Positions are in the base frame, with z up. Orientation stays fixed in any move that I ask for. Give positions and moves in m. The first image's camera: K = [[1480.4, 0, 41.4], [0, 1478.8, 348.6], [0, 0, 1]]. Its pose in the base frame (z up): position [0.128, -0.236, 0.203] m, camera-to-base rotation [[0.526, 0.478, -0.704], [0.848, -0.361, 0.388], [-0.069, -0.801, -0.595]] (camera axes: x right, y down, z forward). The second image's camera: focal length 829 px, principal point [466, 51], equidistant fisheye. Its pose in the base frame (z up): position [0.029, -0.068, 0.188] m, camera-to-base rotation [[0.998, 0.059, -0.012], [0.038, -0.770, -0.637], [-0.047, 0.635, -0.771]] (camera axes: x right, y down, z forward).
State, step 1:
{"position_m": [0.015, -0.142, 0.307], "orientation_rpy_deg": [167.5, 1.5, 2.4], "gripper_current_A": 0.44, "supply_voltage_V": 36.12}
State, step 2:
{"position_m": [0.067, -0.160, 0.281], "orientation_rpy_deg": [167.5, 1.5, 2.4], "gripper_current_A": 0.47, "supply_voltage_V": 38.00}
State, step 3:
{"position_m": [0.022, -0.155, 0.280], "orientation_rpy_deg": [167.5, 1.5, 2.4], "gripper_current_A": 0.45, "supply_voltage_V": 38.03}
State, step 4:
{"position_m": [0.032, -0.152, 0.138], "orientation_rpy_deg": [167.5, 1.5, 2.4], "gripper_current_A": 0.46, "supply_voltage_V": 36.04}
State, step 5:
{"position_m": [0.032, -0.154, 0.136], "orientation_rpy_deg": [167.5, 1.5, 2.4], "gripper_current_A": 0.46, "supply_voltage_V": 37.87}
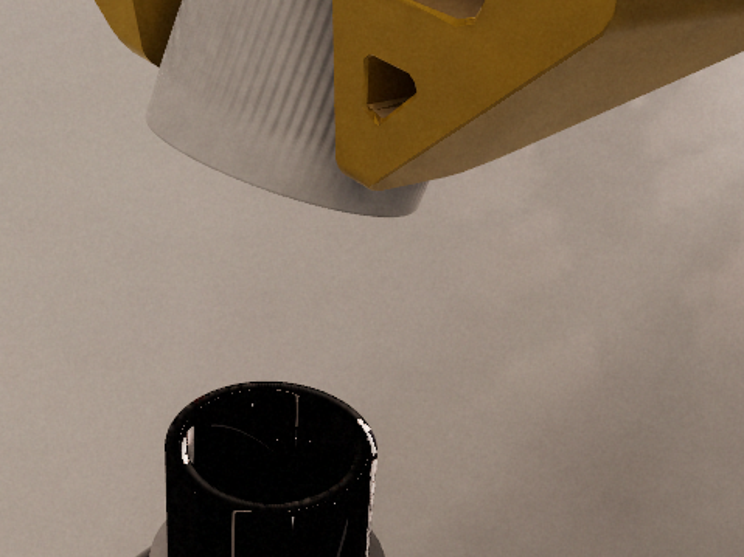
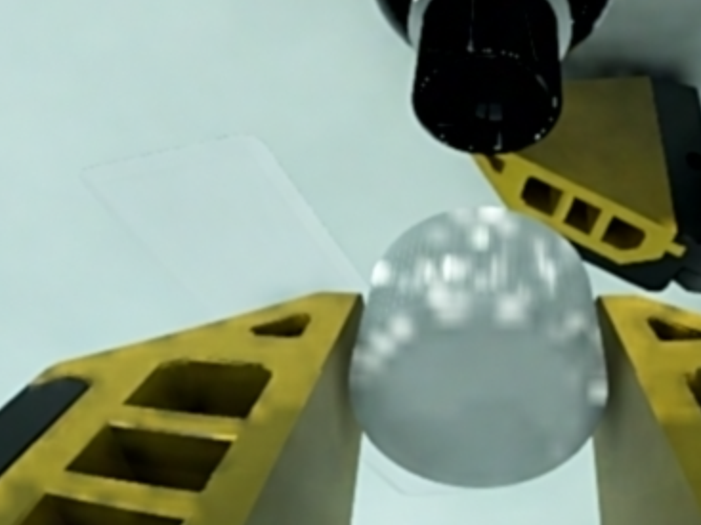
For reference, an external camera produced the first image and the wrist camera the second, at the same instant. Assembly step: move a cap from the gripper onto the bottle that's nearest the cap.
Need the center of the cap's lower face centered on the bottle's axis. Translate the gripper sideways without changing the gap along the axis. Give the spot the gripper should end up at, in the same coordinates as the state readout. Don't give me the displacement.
[0.032, -0.154, 0.136]

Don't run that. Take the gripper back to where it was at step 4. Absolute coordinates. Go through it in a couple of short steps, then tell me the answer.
Now at [0.032, -0.154, 0.136]
Move by [0.000, 0.002, 0.002]
x: 0.032 + 0.000 = 0.032
y: -0.154 + 0.002 = -0.152
z: 0.136 + 0.002 = 0.138
Answer: [0.032, -0.152, 0.138]
